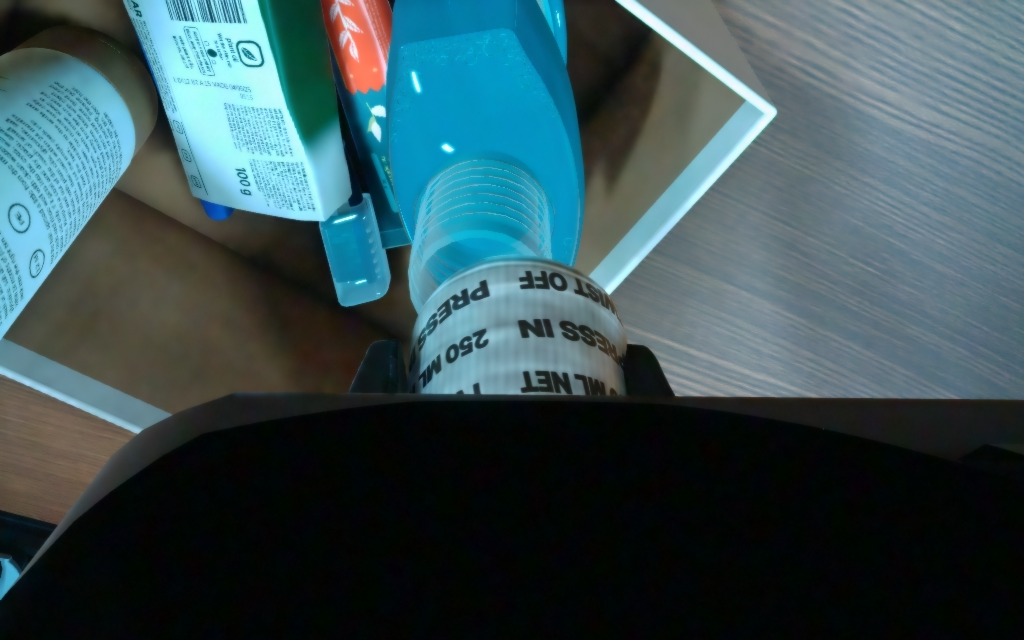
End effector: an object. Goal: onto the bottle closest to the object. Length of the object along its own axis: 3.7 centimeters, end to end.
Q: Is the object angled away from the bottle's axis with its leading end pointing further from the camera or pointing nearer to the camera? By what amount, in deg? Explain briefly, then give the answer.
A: If it were straight, the object would be seen about 38° from end-on
It's seen about 42° from end-on
Its back end leans 42 - 38 = 4° further from the camera, so its leading end points nearer to the camera
Answer: 4 degrees nearer

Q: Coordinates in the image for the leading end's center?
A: [518, 328]

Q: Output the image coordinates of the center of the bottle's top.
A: [479, 290]

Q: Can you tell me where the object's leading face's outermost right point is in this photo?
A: [617, 331]

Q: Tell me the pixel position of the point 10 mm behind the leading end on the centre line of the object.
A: [518, 373]

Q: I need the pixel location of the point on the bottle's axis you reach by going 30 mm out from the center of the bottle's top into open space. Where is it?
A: [470, 414]

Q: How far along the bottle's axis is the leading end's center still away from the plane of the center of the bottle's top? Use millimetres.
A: 10.5 mm

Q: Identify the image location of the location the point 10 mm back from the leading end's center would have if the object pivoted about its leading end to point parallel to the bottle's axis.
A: [517, 369]

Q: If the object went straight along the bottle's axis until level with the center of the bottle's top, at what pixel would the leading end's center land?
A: [518, 290]

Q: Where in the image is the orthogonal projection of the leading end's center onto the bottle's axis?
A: [476, 328]

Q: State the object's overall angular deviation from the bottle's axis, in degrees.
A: 5
